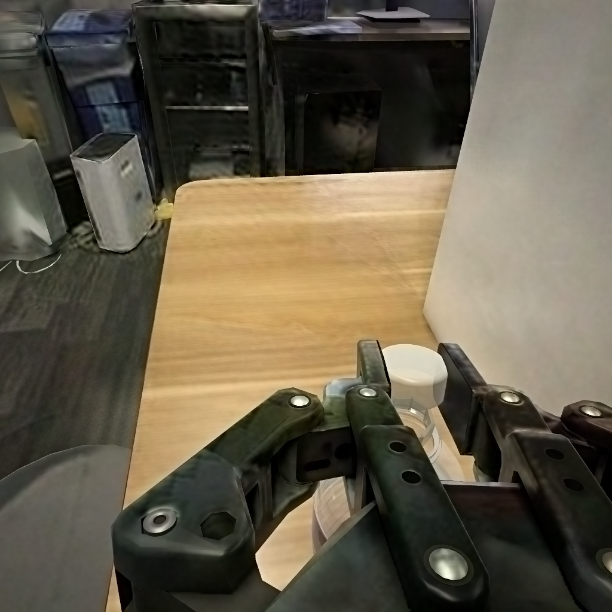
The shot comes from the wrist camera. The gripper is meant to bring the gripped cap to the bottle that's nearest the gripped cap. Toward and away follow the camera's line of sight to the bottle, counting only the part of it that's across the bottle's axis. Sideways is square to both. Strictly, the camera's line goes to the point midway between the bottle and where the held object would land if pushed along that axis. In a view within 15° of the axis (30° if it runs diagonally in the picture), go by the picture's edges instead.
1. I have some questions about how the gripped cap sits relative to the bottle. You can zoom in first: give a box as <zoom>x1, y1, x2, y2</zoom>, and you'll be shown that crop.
<zoom>350, 350, 480, 480</zoom>
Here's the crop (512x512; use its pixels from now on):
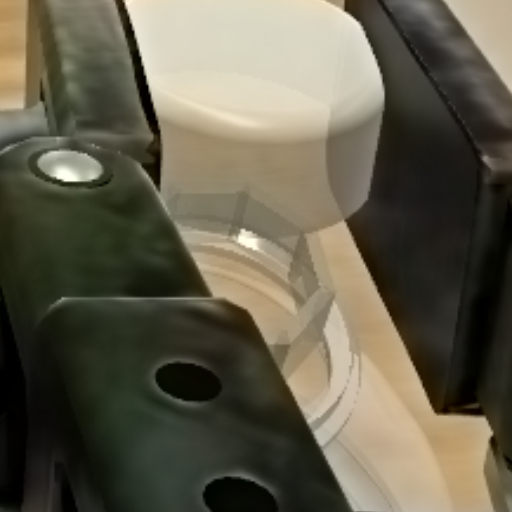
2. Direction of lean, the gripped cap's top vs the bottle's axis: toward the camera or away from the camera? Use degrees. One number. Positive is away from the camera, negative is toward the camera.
13
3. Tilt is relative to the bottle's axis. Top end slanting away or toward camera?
away
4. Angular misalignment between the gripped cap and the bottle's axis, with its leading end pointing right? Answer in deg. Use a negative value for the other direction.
5
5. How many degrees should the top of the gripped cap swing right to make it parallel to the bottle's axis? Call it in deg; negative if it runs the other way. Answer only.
5
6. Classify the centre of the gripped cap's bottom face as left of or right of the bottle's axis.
Left
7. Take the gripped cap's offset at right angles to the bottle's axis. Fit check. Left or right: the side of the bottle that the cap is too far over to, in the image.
Left
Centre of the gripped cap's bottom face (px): [229, 149]
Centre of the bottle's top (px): [227, 259]
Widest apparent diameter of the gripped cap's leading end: 291 px
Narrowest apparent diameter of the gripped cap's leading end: 161 px
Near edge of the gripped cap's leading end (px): [204, 231]
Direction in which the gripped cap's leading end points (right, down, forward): [-0.01, 0.90, 0.43]
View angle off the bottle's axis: 40 deg
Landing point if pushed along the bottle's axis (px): [204, 251]
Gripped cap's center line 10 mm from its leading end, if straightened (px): [248, 71]
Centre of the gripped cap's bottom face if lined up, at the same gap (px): [254, 156]
